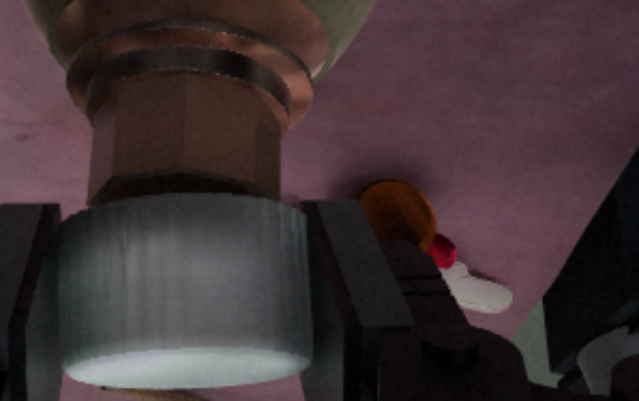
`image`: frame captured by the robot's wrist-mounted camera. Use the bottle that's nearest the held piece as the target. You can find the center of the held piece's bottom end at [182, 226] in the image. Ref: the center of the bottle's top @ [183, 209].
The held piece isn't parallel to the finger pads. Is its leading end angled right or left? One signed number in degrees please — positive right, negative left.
-1
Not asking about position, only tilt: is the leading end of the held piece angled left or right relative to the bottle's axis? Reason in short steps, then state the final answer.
Leading end at [182, 226]
10 mm back along its center line: [186, 314]
If it were straight, that would be at [178, 310]
The difference has a component of 8.1 px right
At about 8.97 px/mm, that's 8.1 / 8.97 = 0.9 mm
Its tail end leans asin(0.9 / 10) = 5° that way, so its leading end points left
So: Left
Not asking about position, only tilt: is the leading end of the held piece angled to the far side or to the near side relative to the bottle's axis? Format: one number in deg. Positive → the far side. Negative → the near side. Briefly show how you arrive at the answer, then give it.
If it were straight, the held piece would be seen about 67° from end-on
It's seen about 76° from end-on
Its tail end leans 76 - 67 = 9° to the far side, so its leading end points to the near side
So: -9
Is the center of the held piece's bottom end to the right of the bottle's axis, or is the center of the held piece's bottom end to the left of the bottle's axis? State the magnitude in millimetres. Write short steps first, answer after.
Leading end at [182, 226], bottle at [183, 209]
Gap along the axis ≈ 5.1 mm
Pushed straight on, it lands at [184, 185]
Its miss has a component of 0.0 px right
Scale that way ≈ 8.36 px/mm
Offset = 0.0 / 8.36 = 0.0 mm
So: 0.0 mm
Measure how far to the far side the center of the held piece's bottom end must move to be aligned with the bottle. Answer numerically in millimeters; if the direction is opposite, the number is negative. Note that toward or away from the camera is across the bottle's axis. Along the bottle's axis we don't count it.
7.0
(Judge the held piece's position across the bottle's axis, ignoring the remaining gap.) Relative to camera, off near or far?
Near
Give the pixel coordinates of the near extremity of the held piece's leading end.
[186, 192]
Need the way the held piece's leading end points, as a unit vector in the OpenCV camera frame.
[-0.03, -0.91, 0.42]
